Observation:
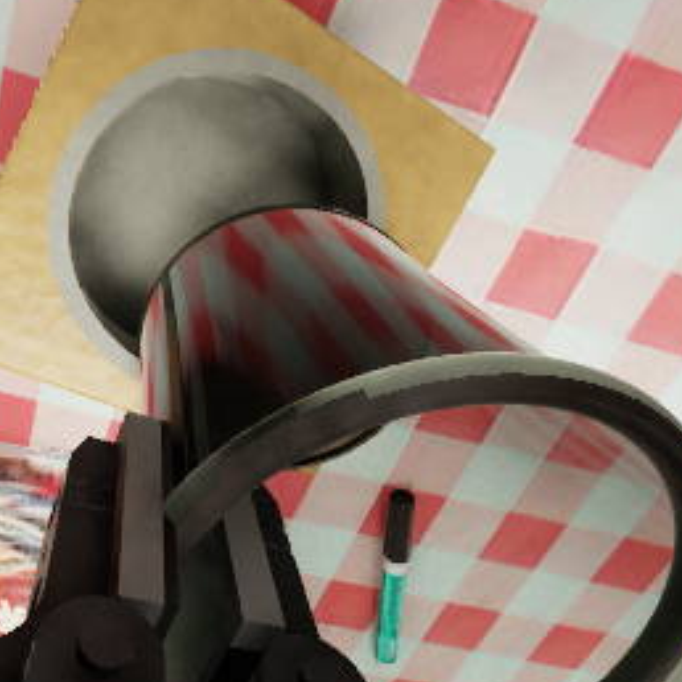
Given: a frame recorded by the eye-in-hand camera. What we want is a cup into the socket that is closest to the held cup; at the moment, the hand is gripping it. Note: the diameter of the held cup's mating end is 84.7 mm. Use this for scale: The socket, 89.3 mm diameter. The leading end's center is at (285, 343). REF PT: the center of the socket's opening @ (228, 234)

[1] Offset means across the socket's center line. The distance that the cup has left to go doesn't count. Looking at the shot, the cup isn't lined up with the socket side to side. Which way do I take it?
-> Left
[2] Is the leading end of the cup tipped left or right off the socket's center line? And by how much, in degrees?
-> Right, 10.5 deg
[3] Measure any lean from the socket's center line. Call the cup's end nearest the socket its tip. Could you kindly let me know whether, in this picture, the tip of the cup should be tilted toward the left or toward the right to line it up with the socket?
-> The tip should be tilted toward the left.
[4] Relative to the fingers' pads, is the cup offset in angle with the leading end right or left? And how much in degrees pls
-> Left, 0.2 deg
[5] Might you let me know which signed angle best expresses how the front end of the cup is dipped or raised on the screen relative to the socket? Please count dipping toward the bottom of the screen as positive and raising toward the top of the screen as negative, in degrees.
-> -6.5°
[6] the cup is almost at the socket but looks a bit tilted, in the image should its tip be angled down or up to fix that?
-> its tip should be angled down.
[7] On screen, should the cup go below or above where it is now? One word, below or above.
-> above
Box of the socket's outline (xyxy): [69, 70, 368, 379]
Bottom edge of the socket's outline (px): (227, 379)
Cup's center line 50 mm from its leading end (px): (336, 450)
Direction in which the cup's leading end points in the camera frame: [-0.10, -0.39, 0.92]
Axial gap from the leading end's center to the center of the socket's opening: 11 mm
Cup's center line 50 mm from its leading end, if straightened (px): (378, 422)
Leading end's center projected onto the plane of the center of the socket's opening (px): (270, 331)
